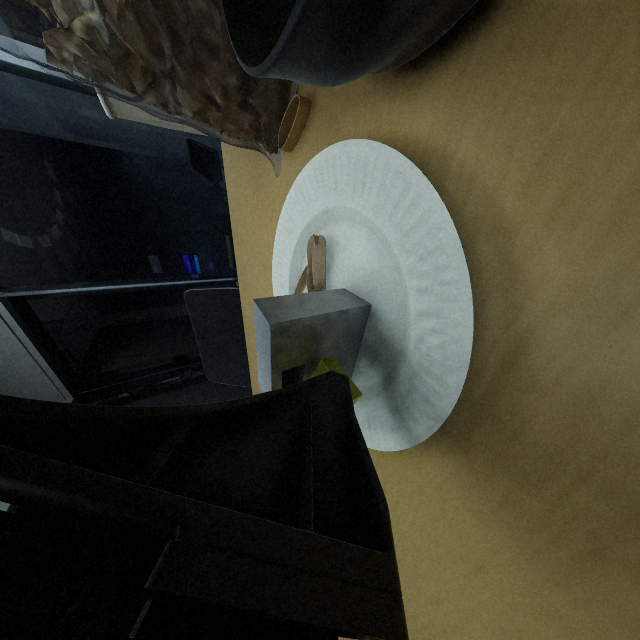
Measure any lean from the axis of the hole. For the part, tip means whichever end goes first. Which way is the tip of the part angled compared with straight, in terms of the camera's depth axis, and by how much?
Toward the camera, 12.1°
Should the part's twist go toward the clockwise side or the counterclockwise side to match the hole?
counterclockwise
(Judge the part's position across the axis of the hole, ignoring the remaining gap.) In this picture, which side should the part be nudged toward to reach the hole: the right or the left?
It should be nudged toward the left.
